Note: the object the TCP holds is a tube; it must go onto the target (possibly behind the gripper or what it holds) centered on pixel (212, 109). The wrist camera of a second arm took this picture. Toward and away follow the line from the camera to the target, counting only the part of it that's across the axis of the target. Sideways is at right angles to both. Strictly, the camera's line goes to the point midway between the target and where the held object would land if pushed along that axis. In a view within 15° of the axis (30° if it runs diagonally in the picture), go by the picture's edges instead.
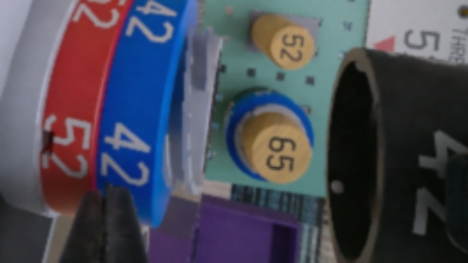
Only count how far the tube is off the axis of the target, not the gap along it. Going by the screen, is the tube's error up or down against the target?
The error is down on the screen.
